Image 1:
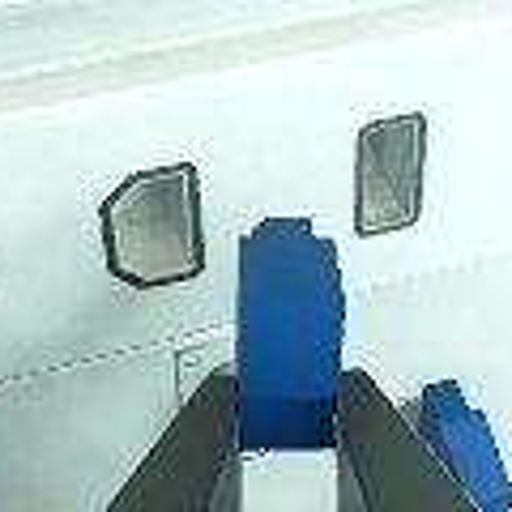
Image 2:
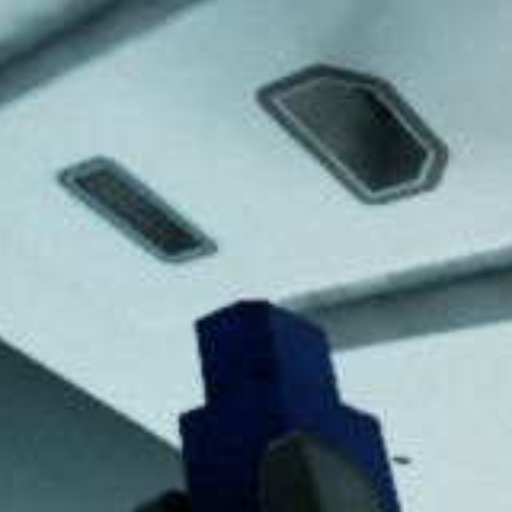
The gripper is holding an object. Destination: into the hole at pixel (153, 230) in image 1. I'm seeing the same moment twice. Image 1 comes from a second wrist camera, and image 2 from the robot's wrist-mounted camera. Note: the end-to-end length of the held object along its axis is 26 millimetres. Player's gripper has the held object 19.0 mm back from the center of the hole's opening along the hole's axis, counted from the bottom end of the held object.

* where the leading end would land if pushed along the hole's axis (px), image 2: (298, 192)
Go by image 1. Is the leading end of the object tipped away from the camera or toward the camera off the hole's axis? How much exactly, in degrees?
away, 19 deg
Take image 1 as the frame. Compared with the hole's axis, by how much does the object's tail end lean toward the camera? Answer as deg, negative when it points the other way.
19
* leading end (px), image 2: (267, 328)
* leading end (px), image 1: (279, 270)
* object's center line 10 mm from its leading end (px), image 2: (283, 414)
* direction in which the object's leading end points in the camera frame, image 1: [-0.10, -0.43, 0.90]
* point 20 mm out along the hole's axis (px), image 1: (188, 326)
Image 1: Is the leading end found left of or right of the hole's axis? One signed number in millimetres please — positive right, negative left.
14.1
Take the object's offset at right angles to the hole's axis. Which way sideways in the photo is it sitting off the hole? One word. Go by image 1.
right
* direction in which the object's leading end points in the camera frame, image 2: [-0.15, -0.82, 0.55]
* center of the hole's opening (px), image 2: (362, 136)
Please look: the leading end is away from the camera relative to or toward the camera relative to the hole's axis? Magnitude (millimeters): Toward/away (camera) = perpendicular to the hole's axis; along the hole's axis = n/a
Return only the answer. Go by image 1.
toward, 2.1 mm
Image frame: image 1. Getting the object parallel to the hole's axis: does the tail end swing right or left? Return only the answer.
right
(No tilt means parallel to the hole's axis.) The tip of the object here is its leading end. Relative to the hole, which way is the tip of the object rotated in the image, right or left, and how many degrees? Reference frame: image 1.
Right, 10 degrees
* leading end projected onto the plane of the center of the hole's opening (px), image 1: (239, 184)
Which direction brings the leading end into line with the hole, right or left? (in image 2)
right
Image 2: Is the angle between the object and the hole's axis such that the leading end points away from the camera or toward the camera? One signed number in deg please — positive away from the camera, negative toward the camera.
-2
